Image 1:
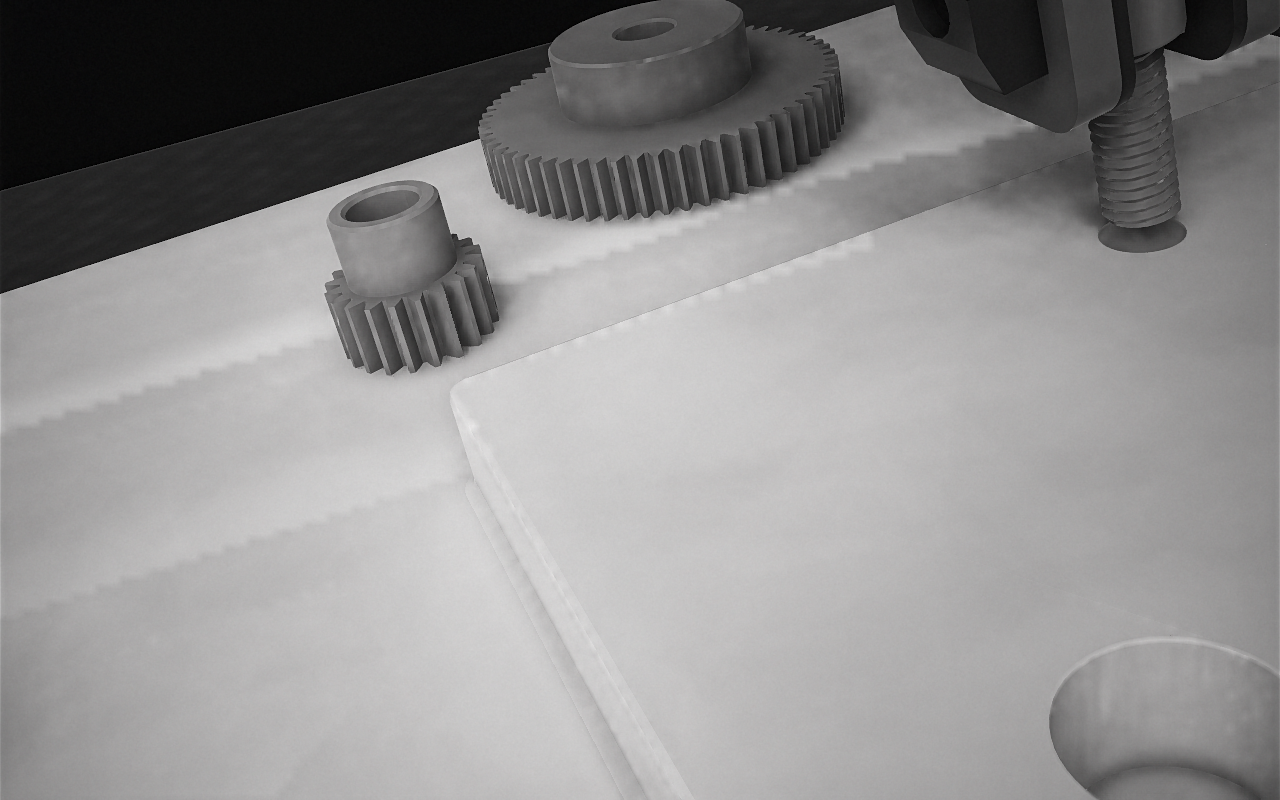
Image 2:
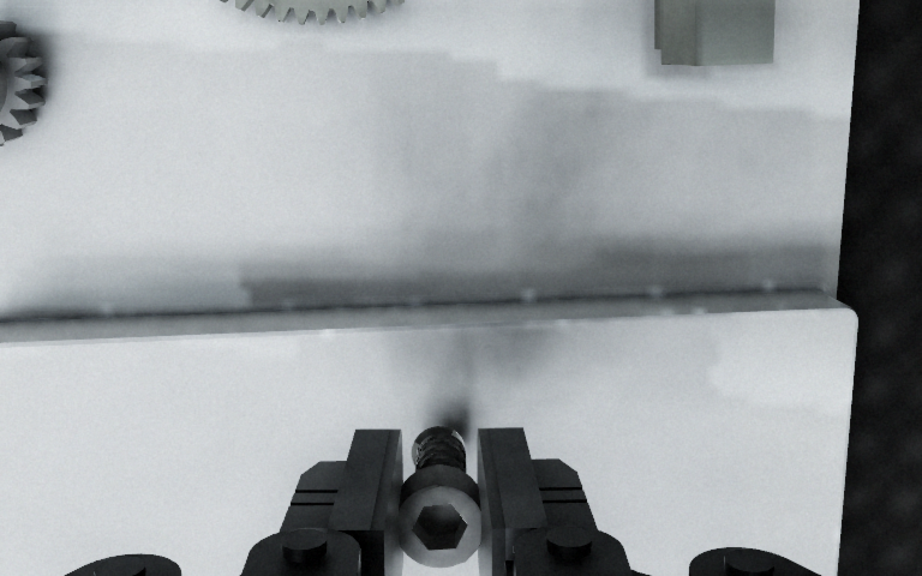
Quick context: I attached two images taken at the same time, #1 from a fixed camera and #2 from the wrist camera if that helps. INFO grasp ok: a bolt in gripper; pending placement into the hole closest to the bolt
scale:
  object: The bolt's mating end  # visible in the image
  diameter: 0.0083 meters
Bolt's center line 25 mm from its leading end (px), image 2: [439, 517]
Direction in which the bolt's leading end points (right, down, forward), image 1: [0.31, 0.80, 0.52]
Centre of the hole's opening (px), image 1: [1141, 232]
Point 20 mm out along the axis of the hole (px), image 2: [452, 501]
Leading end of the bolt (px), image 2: [441, 455]

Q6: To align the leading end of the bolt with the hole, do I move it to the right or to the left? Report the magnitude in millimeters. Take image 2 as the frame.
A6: Left, 0.3 mm

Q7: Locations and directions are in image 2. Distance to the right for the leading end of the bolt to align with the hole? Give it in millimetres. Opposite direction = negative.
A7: -0.3
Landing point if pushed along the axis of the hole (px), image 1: [1140, 230]

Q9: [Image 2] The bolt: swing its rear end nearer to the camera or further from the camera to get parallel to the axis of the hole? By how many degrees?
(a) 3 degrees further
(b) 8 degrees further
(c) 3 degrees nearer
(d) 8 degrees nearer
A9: a
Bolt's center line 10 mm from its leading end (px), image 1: [1130, 127]
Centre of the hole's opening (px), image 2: [438, 451]
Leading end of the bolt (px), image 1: [1140, 209]
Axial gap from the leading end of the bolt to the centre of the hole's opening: 2.5 mm
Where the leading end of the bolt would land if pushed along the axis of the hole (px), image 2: [439, 449]
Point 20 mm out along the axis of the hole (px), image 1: [1142, 57]

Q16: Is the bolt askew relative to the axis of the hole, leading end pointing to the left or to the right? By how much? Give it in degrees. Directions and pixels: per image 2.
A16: Right, 6 degrees

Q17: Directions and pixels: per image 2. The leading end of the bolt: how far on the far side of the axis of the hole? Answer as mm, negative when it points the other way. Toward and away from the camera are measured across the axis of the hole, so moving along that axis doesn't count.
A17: -0.4

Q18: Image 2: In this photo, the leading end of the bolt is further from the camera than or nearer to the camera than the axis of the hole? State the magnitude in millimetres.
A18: Nearer, 0.4 mm
